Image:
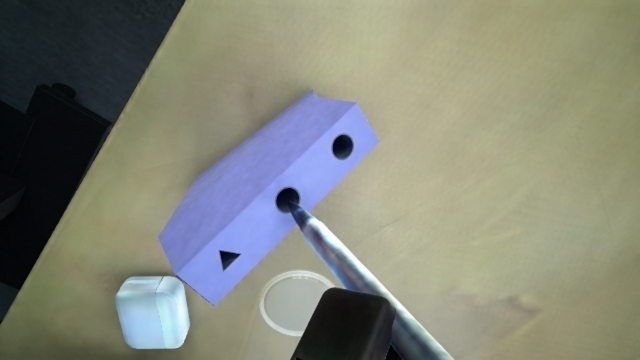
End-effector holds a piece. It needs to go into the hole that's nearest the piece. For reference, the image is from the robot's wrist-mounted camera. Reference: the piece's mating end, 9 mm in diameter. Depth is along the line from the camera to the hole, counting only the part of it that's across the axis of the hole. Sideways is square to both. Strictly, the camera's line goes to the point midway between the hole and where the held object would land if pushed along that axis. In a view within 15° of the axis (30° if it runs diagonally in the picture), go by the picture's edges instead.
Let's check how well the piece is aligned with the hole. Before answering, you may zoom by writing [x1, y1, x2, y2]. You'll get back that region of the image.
[250, 150, 350, 250]
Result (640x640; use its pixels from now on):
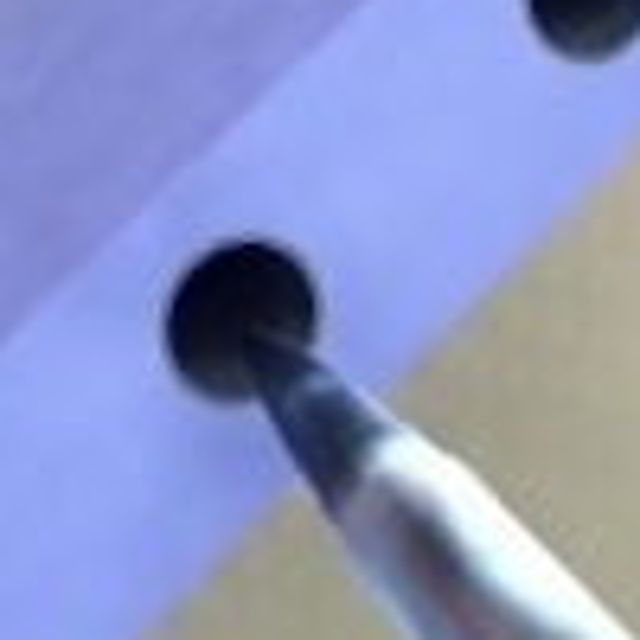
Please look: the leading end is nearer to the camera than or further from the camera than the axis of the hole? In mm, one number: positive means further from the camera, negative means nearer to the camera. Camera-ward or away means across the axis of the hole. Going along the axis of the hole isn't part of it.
-0.4
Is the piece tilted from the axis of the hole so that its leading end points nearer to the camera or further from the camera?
further
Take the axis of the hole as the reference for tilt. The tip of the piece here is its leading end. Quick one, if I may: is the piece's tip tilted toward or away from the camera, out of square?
Away
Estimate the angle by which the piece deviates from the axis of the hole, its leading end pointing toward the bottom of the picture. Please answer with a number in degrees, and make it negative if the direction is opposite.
-7.6
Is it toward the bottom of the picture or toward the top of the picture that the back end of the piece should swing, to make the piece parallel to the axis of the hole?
up
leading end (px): (242, 328)
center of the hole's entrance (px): (242, 321)
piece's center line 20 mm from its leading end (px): (346, 447)
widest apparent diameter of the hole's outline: 161 px
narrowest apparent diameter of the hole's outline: 139 px
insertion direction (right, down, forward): [-0.50, -0.24, 0.83]
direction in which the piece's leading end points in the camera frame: [-0.39, -0.32, 0.86]
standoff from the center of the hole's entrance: 1.1 mm
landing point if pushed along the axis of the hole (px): (235, 323)
